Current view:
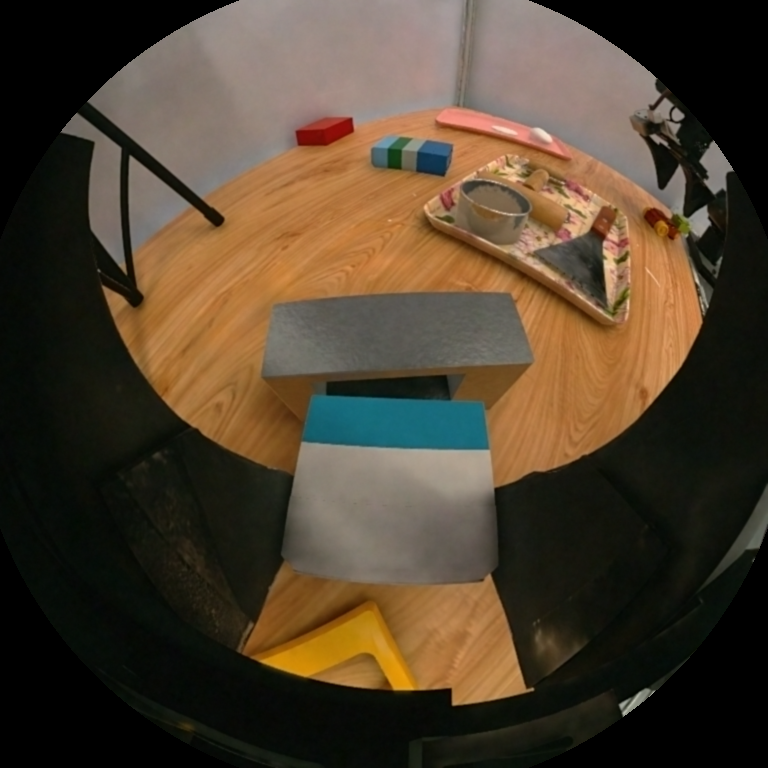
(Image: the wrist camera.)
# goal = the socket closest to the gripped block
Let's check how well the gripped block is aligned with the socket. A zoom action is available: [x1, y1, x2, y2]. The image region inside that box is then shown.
[130, 260, 550, 680]
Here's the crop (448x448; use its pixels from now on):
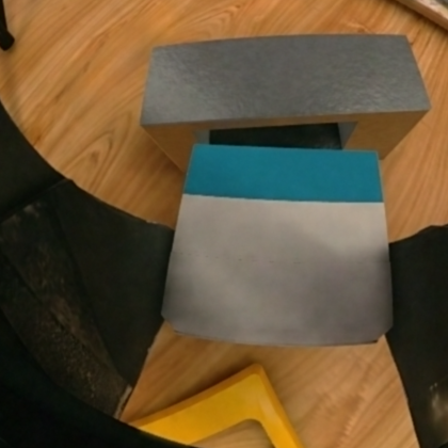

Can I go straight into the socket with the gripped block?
No. Swing the gripped block's tail end 6 deg to the right and 12 deg further from the camera, pivoting on its leading end. Shift the gripped block 2.7 mm to the left and 10.4 mm further from the camera. Then slide it straight in.
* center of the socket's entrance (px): (275, 142)
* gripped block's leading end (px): (284, 171)
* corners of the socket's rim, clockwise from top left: (191, 130), (359, 120), (342, 151), (208, 159)
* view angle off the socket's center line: 68 deg
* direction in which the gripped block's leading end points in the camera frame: [0.06, -0.81, 0.59]
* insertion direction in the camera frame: [-0.06, -0.91, 0.41]
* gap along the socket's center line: 16.2 mm
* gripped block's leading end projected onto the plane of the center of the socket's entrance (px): (281, 132)
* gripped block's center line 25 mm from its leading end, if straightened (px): (289, 236)
